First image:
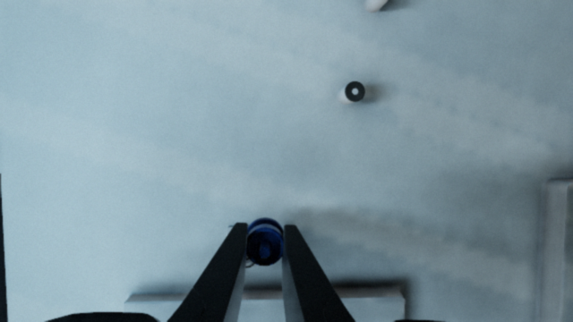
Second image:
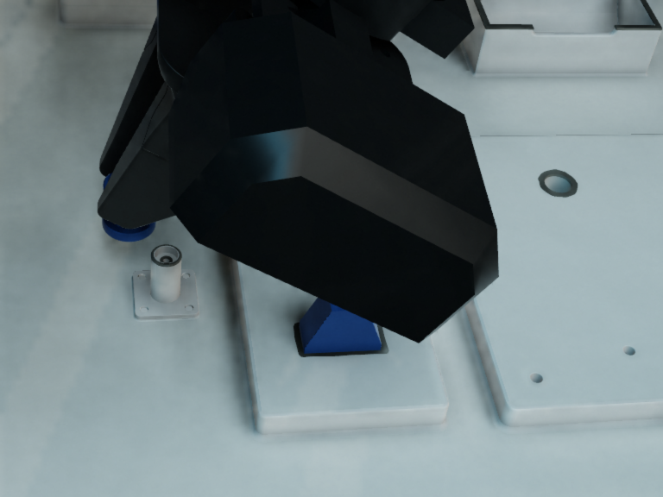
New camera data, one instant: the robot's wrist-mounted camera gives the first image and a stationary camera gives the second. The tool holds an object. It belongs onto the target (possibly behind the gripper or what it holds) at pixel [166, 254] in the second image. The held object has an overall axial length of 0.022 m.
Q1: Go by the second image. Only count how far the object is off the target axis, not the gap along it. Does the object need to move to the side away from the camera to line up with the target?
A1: No

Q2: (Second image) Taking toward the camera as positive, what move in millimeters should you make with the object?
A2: 6.6 mm

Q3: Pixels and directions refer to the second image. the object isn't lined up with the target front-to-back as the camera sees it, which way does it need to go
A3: forward, toward the camera

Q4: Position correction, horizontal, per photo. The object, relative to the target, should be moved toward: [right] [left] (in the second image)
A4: Right

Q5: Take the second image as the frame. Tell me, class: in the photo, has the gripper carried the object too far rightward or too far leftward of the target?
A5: It has carried it too far leftward.
